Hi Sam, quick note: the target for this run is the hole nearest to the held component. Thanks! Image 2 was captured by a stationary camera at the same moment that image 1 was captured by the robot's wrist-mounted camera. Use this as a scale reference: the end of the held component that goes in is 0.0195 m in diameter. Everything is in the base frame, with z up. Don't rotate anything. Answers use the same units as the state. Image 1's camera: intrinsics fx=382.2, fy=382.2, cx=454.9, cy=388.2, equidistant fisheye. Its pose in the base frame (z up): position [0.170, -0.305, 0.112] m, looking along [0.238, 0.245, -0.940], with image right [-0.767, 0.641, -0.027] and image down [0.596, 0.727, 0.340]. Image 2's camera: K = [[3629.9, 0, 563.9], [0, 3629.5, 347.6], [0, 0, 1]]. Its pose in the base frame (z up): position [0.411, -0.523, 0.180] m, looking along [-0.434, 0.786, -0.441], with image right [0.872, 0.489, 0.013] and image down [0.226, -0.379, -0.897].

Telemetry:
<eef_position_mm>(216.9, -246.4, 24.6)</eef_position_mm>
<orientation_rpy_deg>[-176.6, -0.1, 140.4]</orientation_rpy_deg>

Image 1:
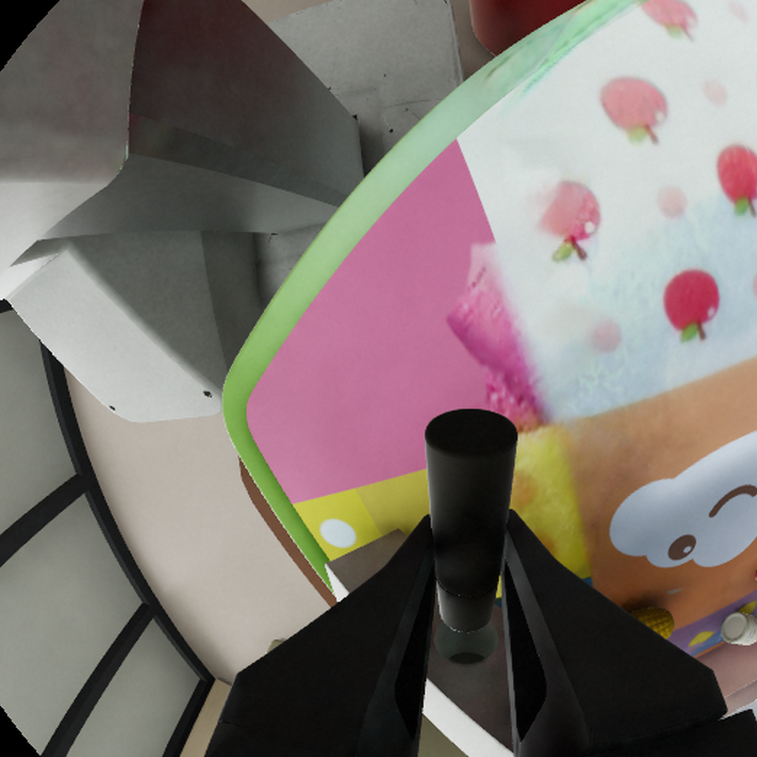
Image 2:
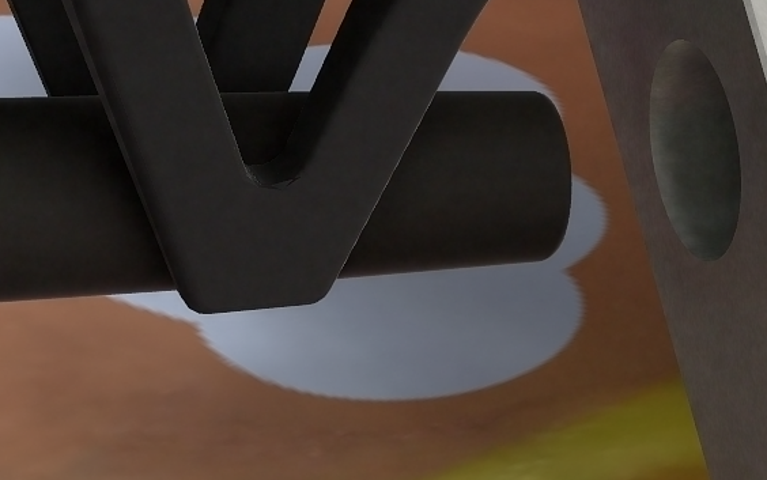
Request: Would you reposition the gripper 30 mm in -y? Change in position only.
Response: (0.0, -30.0, 0.0)
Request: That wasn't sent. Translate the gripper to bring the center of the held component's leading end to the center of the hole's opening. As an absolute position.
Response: (227.8, -233.0, 24.9)
